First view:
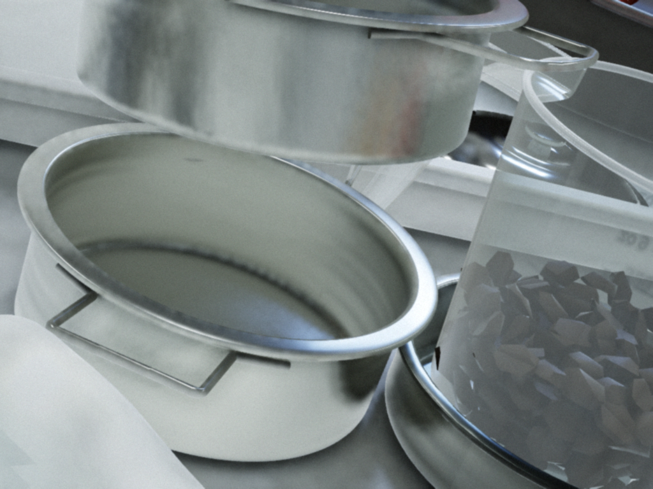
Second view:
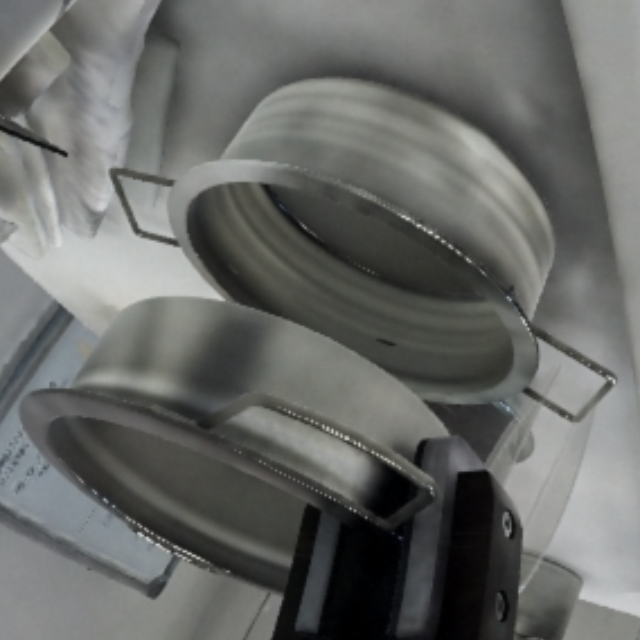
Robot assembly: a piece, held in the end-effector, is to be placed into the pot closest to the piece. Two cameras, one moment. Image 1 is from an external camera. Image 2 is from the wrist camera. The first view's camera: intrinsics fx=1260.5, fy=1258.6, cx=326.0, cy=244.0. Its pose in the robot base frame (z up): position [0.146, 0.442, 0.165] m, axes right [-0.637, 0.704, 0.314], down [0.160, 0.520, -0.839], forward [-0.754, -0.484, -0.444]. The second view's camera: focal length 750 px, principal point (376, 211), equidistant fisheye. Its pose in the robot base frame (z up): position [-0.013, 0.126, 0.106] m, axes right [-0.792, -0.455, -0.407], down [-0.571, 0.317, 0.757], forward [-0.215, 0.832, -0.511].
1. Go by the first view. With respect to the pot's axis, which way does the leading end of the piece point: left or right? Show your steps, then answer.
Leading end at (272, 101)
20 mm back along its center line: (288, 10)
If it were straight, that would be at (300, 16)
The difference has a component of 13.6 px left
At about 4.78 px/mm, that's 13.6 / 4.78 = 2.8 mm
Its back end leans asin(2.8 / 20) = 8° that way, so its leading end points right
=> right

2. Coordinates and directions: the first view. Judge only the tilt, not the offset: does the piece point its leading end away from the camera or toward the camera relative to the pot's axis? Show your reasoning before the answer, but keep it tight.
Leading end at (272, 101)
20 mm back along its center line: (288, 10)
If it were straight, that would be at (300, 16)
The difference has a component of 3.1 px away from the camera
At about 1.42 px/mm, that's 3.1 / 1.42 = 2.2 mm
Its back end leans asin(2.2 / 20) = 6° that way, so its leading end points toward the camera
=> toward
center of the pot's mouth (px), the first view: (236, 224)
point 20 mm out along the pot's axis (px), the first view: (262, 147)
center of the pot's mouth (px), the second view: (341, 304)
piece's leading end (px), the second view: (279, 413)
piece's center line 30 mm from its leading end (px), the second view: (225, 530)
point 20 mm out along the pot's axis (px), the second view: (304, 374)
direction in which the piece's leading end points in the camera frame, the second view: [0.32, -0.69, 0.65]
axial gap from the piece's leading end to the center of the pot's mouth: 31.3 mm
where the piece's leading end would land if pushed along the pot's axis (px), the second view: (338, 301)
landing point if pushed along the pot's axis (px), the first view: (231, 224)

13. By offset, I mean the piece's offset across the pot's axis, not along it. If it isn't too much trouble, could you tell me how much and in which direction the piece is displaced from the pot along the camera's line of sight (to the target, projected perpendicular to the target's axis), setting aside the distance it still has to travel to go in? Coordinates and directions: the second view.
0.8 mm toward the camera

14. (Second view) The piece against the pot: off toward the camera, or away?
toward the camera

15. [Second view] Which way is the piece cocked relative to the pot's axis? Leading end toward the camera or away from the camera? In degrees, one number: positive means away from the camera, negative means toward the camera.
10

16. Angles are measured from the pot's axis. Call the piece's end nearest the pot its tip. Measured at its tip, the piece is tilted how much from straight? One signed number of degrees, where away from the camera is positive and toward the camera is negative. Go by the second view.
+10°
